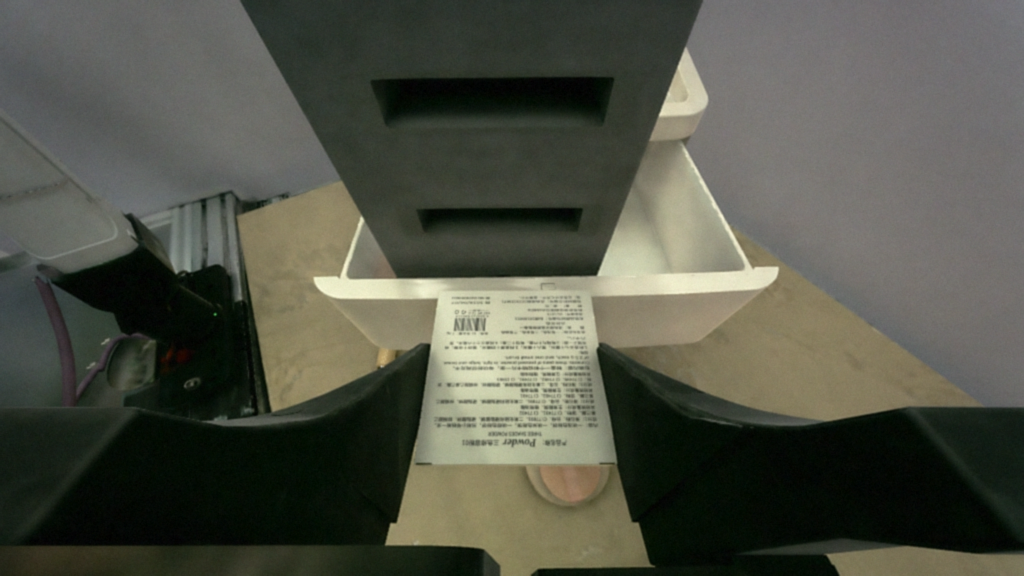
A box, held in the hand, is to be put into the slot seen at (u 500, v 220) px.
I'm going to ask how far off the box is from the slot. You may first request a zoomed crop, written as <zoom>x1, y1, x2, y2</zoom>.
<zoom>320, 120, 680, 480</zoom>
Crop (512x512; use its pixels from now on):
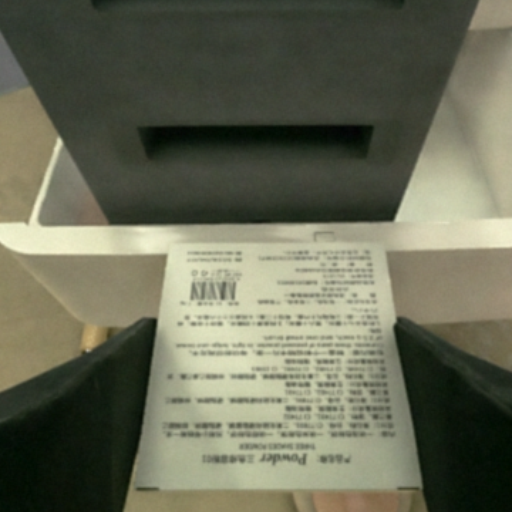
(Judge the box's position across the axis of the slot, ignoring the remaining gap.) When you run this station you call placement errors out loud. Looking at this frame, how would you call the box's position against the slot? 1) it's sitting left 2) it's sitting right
2
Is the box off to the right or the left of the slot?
It's off to the right.
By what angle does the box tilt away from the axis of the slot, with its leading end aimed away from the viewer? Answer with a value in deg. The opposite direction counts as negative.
-1
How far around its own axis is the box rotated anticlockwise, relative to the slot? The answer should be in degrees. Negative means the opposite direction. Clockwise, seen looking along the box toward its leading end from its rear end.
0
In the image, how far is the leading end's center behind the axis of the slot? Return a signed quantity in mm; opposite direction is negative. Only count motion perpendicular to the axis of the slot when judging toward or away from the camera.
31.4
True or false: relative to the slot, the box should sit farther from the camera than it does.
False
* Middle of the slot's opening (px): [256, 143]
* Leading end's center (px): [276, 252]
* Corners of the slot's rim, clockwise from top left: [135, 126], [374, 124], [366, 158], [148, 160]
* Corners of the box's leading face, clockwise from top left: [168, 242], [384, 241], [376, 261], [176, 262]
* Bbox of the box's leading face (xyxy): [168, 241, 384, 262]
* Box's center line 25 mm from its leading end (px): [276, 315]
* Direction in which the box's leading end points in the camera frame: [0.00, -0.85, 0.53]
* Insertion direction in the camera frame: [0.00, -0.84, 0.55]
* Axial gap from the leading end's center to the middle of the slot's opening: 24.6 mm
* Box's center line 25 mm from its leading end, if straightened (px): [276, 314]
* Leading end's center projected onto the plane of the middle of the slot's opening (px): [276, 200]
